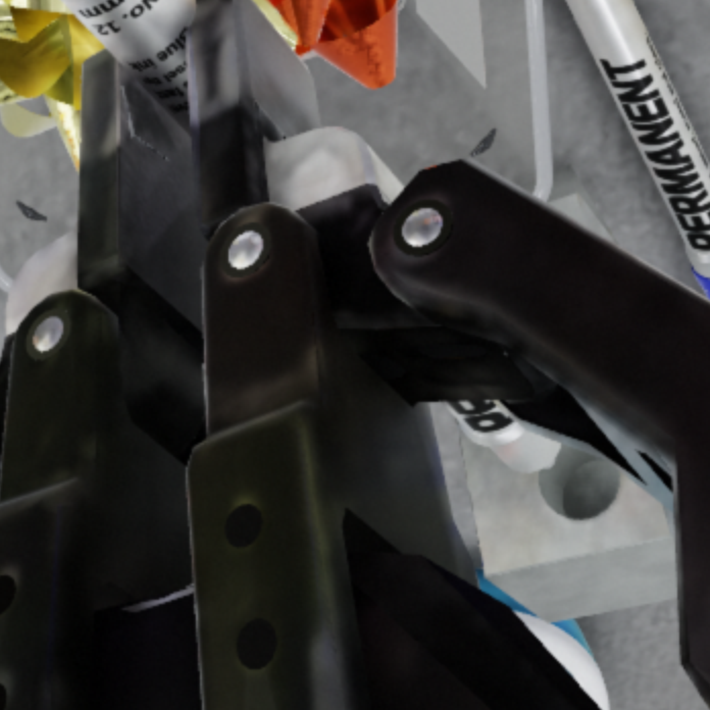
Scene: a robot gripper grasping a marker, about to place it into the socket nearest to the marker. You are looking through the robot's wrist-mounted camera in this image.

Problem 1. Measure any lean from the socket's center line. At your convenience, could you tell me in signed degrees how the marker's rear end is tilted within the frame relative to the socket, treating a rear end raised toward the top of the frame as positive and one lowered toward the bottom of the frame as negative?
+7°
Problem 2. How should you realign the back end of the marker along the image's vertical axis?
Tilt it down
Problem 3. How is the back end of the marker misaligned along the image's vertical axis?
Tilted up
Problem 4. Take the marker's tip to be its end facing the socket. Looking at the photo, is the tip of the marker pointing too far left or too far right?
It's pointing too far right.
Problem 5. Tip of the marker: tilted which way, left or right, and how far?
2° to the right
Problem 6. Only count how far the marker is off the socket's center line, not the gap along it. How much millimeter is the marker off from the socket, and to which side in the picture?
3 mm to the left
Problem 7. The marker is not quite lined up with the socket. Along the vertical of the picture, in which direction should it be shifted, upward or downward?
Downward
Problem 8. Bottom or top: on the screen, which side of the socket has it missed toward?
top
